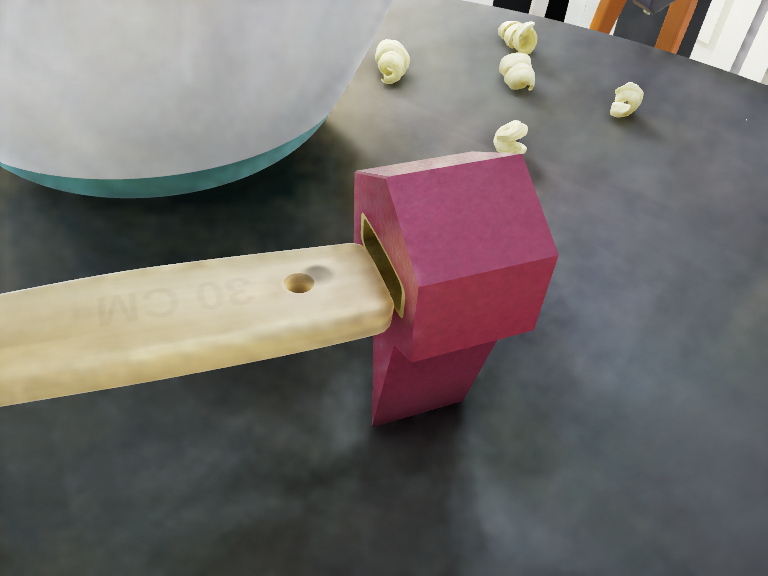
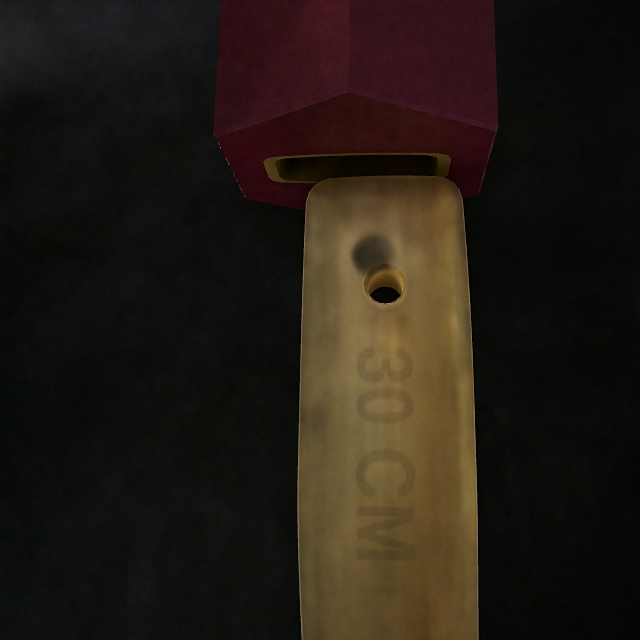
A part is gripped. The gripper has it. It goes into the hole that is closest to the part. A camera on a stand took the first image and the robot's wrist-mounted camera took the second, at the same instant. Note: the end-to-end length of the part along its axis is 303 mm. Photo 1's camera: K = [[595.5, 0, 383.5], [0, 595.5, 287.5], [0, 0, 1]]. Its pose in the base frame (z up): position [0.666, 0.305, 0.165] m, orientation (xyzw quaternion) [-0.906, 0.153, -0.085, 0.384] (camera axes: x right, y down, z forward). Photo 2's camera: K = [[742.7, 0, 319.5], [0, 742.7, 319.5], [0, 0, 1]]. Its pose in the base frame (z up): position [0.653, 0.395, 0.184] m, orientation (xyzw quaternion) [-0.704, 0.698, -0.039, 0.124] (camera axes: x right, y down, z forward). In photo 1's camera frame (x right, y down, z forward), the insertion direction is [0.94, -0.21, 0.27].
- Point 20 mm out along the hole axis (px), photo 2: x=355, y=286
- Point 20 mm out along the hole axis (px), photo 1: x=298, y=281
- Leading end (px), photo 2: x=382, y=184
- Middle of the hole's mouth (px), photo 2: x=356, y=168
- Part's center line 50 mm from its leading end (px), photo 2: x=383, y=492
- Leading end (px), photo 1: x=379, y=284
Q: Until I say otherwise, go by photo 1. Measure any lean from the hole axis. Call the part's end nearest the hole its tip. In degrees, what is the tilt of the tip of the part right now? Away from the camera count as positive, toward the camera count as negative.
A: +4°
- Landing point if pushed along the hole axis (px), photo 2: x=382, y=174
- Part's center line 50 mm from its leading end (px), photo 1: x=152, y=320
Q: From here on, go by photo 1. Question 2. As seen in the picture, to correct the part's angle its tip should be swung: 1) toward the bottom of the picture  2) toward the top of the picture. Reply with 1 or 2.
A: 2
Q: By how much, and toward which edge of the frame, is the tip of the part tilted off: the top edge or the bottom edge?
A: 3° toward the bottom edge
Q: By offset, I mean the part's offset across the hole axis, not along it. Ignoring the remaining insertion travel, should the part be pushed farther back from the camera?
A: Yes.
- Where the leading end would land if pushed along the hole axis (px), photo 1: x=386, y=282
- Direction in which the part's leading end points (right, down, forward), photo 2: [0.02, -0.95, 0.32]
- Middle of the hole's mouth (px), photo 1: x=381, y=263
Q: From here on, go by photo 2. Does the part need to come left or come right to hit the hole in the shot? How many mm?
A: Left, 4.3 mm
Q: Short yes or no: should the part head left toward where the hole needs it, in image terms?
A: Yes
